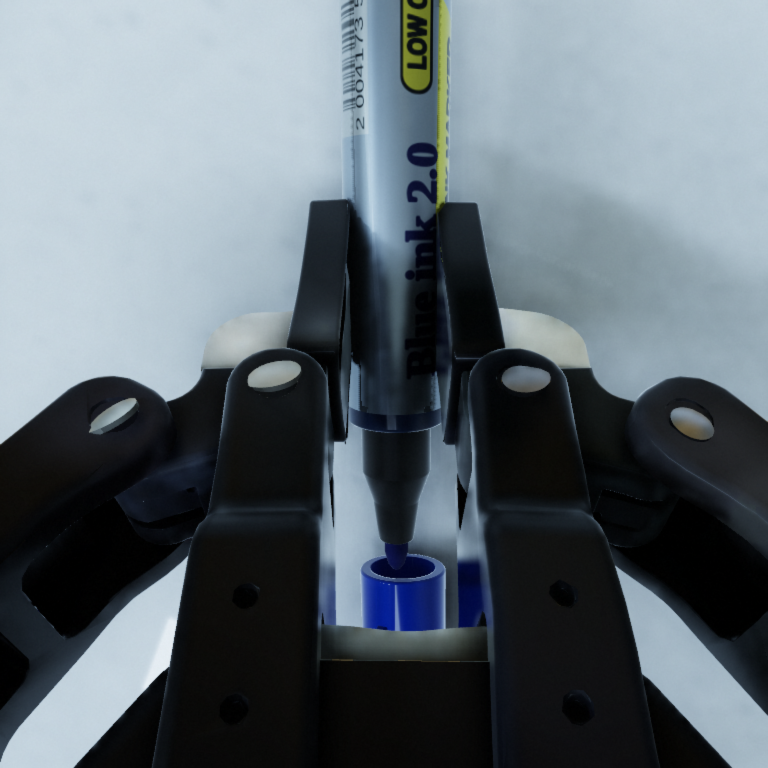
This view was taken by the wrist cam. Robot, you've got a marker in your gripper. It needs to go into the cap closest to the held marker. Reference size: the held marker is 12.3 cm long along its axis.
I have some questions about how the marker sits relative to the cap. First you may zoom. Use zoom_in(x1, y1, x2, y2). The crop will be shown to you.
zoom_in(240, 410, 490, 660)
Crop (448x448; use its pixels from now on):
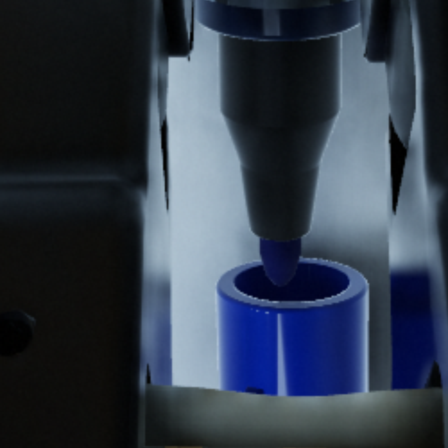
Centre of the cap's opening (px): (291, 281)
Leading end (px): (280, 284)
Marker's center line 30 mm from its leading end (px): (279, 23)
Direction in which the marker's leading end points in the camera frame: [0.01, 0.97, 0.23]
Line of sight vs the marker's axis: 61 deg
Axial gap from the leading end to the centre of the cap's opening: 2 mm
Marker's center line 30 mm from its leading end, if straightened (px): (277, 13)
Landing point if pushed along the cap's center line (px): (280, 305)

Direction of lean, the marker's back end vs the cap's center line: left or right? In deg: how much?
0 deg

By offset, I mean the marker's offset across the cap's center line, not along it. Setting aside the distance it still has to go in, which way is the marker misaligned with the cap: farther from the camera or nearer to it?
Nearer

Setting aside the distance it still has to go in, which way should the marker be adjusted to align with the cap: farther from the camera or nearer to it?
Farther

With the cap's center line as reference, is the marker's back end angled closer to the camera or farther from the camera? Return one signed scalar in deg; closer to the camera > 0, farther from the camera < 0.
10

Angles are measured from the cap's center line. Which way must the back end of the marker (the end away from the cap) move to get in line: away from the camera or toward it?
Away from the camera
